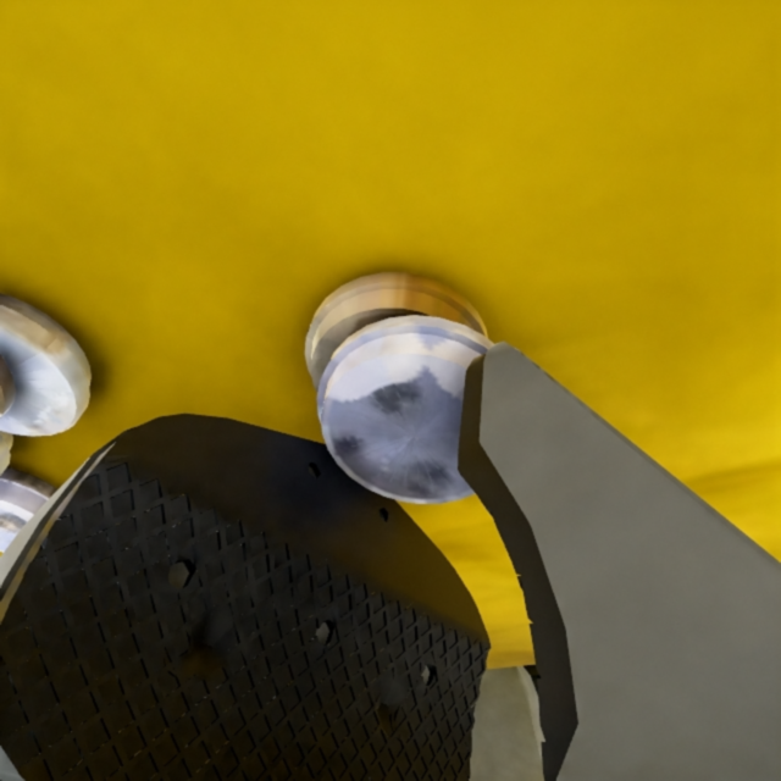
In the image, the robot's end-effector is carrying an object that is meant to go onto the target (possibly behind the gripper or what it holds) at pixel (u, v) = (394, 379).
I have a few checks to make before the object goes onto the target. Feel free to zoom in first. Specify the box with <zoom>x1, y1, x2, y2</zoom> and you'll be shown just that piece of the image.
<zoom>200, 200, 650, 650</zoom>
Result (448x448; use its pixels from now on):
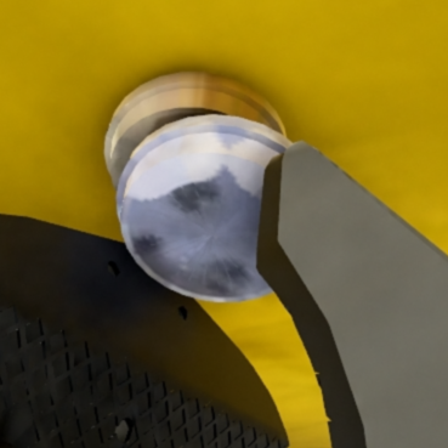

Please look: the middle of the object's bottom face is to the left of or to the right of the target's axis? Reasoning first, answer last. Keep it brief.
Leading end at [220, 202], target at [193, 178]
Gap along the axis ≈ 4.6 mm
Pushed straight on, it lands at [221, 178]
Its miss has a component of 27.9 px right
Scale that way ≈ 7.36 px/mm
Offset = 27.9 / 7.36 = 3.8 mm
Answer: right

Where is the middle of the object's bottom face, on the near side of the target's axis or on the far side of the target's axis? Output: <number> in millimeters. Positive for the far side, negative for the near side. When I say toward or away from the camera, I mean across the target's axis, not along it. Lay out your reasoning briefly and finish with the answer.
Leading end at [220, 202], target at [193, 178]
Gap along the axis ≈ 4.6 mm
Pushed straight on, it lands at [221, 178]
Its miss has a component of 2.3 px to the near side
Scale that way ≈ 5.49 px/mm
Offset = 2.3 / 5.49 = 0.4 mm
Answer: -0.4

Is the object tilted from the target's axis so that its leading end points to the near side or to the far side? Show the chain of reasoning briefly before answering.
Leading end at [220, 202]
10 mm back along its center line: [210, 254]
If it were straight, that would be at [216, 263]
The difference has a component of 6.9 px to the near side
At about 5.62 px/mm, that's 6.9 / 5.62 = 1.2 mm
Its back end leans asin(1.2 / 10) = 7° that way, so its leading end points to the far side
Answer: far side

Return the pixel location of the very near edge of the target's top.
[197, 107]

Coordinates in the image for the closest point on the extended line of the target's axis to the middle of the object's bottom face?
[190, 202]
